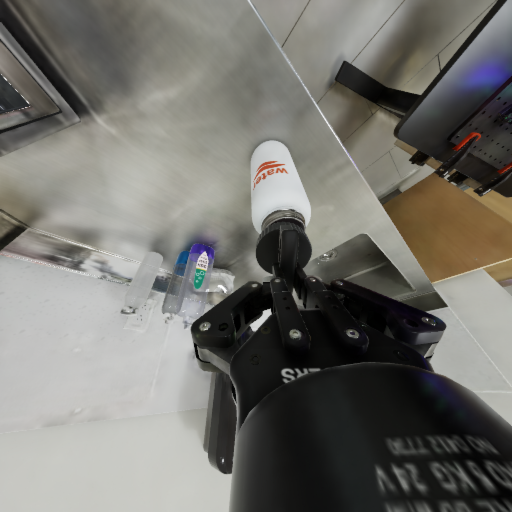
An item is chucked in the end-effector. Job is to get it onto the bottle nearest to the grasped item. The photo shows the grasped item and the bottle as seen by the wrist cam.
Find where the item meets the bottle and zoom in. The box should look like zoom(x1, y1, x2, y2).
zoom(210, 180, 330, 300)
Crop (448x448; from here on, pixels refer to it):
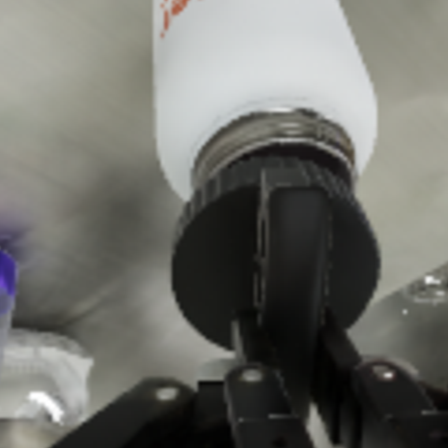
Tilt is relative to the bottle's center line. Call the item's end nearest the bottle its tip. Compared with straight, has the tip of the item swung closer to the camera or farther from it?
farther
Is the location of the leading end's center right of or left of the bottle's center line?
Left
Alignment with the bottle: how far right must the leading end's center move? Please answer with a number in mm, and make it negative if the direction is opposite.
6.1
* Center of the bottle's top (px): (277, 202)
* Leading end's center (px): (268, 247)
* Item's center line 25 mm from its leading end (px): (275, 285)
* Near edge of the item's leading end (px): (250, 157)
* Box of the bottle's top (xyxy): [198, 138, 357, 253]
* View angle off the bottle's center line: 45.7°
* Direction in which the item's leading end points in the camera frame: [0.05, -0.53, 0.85]
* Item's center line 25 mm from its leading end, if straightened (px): (278, 304)
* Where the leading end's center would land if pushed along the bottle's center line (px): (261, 204)
